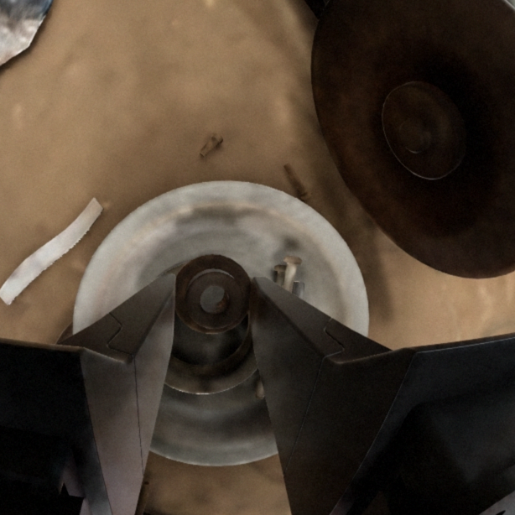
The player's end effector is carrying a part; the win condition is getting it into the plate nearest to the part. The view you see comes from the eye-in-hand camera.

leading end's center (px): (211, 291)
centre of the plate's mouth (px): (226, 339)

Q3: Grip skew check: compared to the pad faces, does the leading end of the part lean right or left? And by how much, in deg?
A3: 0°
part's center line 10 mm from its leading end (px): (213, 297)

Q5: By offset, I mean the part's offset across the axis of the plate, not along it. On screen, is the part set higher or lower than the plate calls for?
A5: higher

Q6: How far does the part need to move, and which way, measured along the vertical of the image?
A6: 16.4 mm toward the bottom
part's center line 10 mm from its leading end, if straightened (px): (213, 297)

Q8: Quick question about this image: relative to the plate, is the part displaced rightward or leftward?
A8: It's displaced leftward.

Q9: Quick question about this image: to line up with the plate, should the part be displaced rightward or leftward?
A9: It should be displaced rightward.
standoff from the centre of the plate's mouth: 1.2 mm
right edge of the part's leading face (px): (250, 291)
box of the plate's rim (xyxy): [82, 191, 361, 459]
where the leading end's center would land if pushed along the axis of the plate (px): (211, 291)

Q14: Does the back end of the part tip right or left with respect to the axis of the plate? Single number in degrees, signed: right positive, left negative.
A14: 0
